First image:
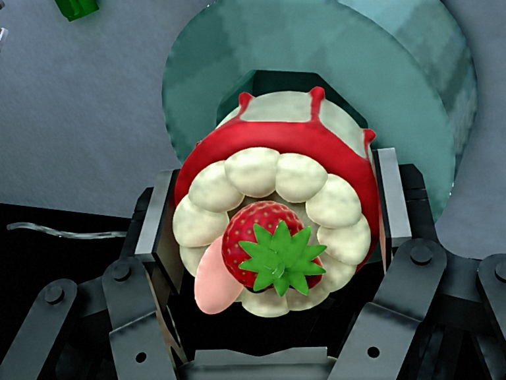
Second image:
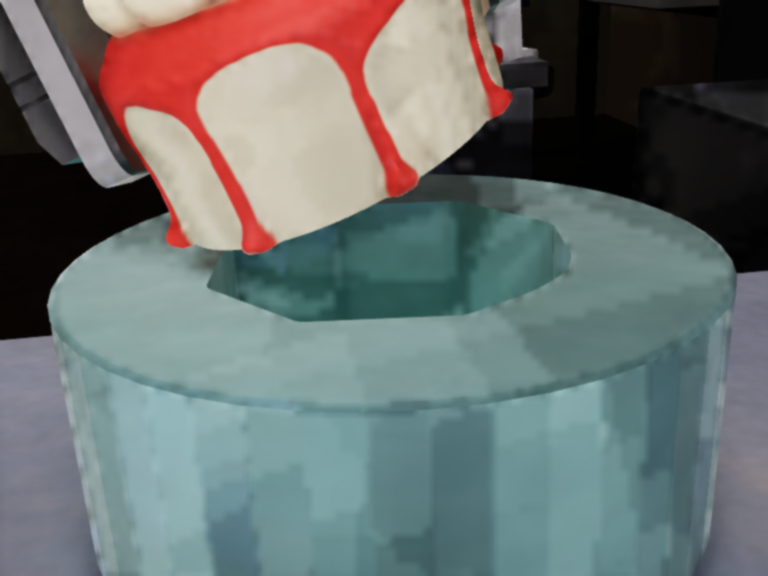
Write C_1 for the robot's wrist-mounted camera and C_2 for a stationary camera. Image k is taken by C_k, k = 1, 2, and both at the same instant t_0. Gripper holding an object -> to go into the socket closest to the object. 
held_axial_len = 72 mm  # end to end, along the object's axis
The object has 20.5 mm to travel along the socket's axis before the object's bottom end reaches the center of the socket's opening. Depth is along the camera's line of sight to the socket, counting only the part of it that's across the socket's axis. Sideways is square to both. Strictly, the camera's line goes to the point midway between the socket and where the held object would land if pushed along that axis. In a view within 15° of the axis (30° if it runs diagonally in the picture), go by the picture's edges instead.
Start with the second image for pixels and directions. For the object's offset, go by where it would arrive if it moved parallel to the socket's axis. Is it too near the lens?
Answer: Yes

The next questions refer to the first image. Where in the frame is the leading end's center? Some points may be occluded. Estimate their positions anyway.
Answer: (285, 177)

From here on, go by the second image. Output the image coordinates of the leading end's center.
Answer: (342, 149)

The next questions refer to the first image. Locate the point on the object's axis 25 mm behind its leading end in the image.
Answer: (278, 212)

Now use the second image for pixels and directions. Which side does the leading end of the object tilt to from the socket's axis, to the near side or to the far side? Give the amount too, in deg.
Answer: 8° to the far side

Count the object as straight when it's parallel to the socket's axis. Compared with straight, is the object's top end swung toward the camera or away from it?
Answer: The top end is swung toward the camera.

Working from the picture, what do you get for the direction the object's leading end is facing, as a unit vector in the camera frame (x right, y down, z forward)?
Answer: [0.39, 0.80, 0.45]

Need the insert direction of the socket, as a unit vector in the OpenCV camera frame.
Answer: [0.04, 0.93, 0.36]

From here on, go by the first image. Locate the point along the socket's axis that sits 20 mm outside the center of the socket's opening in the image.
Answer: (267, 177)

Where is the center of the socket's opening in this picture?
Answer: (289, 149)

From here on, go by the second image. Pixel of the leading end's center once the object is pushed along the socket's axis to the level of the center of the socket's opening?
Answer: (348, 254)

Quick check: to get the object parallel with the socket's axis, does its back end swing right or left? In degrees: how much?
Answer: 21° right

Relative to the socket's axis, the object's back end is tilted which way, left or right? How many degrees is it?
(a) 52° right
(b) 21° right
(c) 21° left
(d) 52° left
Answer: c

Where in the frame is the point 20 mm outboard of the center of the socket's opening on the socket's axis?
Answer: (384, 147)

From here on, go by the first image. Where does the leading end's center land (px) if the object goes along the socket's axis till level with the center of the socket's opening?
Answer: (307, 148)

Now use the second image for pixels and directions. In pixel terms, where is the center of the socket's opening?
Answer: (389, 250)

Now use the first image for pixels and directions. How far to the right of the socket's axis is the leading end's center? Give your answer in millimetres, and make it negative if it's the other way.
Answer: 5

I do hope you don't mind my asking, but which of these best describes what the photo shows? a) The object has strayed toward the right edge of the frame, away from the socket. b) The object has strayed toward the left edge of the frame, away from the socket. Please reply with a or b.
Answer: a
